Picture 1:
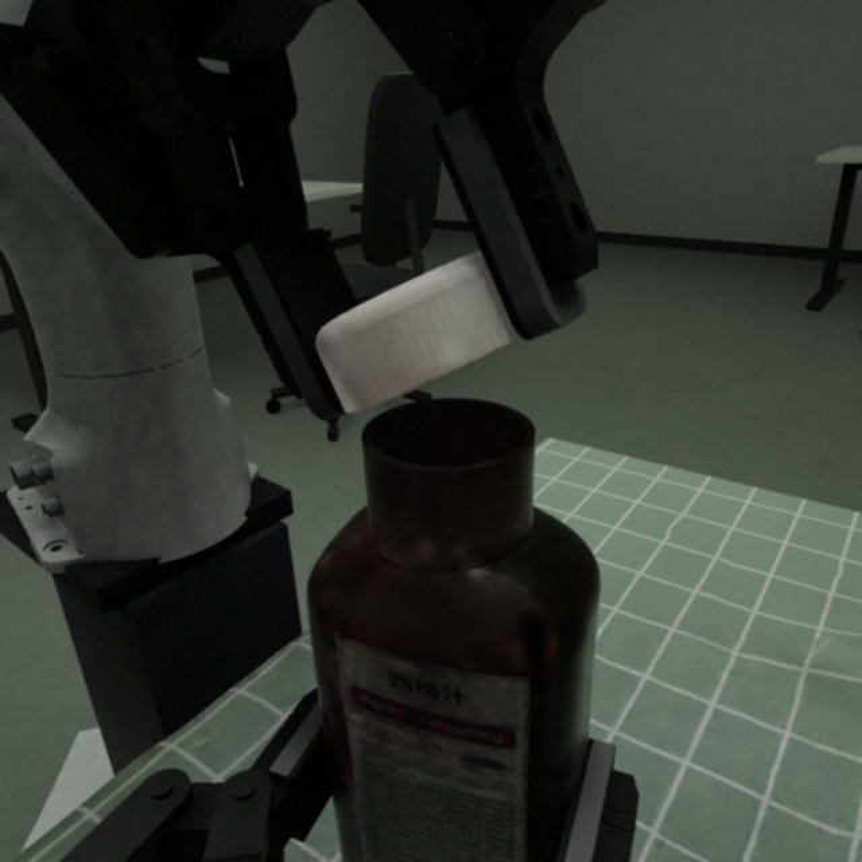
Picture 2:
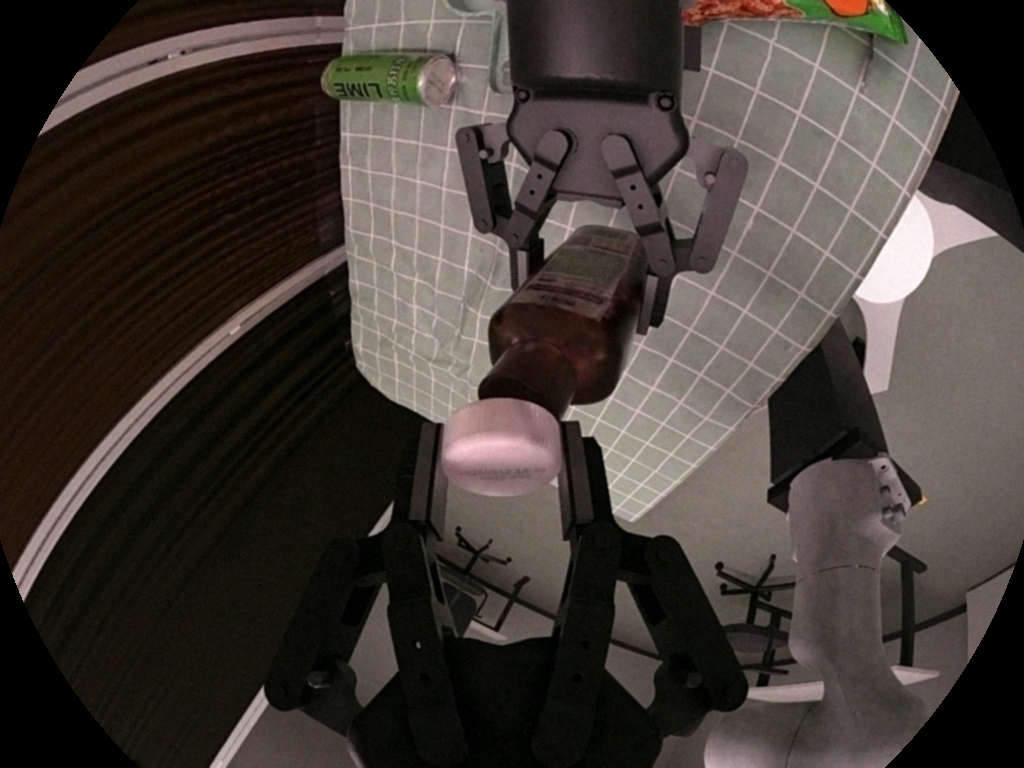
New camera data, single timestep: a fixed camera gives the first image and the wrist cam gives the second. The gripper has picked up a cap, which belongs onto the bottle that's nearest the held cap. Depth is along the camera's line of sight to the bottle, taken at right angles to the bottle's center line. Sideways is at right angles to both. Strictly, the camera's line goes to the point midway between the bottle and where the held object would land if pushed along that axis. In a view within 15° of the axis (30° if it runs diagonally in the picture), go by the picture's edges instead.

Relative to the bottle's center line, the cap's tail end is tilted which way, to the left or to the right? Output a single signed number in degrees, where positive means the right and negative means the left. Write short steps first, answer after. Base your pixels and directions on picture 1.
Leading end at (445, 367)
10 mm back along its center line: (423, 319)
If it were straight, that would be at (443, 316)
The difference has a component of 20.7 px to the left
At about 5.34 px/mm, that's 20.7 / 5.34 = 3.9 mm
Its tail end leans asin(3.9 / 10) = 23° that way, so its leading end points to the right
Final answer: -23
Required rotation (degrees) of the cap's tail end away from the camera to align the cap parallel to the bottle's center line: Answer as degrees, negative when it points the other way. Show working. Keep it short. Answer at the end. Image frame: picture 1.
If it were straight, the cap would be seen about 70° from end-on
It's seen about 86° from end-on
Its tail end leans 86 - 70 = 16° further from the camera, so its leading end points nearer to the camera
Final answer: -16
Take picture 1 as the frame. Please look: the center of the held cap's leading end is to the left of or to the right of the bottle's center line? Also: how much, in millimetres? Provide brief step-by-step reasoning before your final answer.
Leading end at (445, 367), bottle at (448, 430)
Gap along the axis ≈ 13.3 mm
Pushed straight on, it lands at (446, 430)
Its miss has a component of 1.4 px to the left
Scale that way ≈ 5.02 px/mm
Offset = 1.4 / 5.02 = 0.3 mm
Final answer: left, 0.3 mm
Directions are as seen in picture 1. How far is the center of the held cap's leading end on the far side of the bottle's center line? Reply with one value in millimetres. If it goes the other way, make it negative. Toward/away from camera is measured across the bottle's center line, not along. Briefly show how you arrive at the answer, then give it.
Picture 1: leading end at (445, 367), bottle at (448, 430)
Picture 2: leading end at (501, 433), bottle at (517, 409)
Let g be the gap along the axis, d the offset away from picture 1's camera, and s the offset to the right in picture 1
s ≈ -0.3 mm
In picture 1 it looks 12.0 mm out along the axis: 0.91 g + 0.42 d = 12.0
In picture 2 it looks 0.0 mm across the axis (right is positive): 0.7 d - 0.71 s = 0.0
Solving: g = 13.3 mm, d = -0.3 mm
Final answer: -0.3
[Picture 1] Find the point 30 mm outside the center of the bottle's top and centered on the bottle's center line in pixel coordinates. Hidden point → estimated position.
(444, 280)
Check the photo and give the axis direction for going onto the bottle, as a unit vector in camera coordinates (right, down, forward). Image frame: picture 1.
[0.04, 0.91, 0.42]
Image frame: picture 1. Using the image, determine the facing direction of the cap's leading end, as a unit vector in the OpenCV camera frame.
[0.42, 0.90, 0.14]
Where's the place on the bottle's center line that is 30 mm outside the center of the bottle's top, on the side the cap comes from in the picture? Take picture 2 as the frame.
(478, 469)
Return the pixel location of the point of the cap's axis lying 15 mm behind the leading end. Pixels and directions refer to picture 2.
(501, 470)
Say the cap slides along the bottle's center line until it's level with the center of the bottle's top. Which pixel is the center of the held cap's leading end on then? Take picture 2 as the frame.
(517, 408)
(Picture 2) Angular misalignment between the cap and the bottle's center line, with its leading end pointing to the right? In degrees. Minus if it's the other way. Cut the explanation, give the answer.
-26
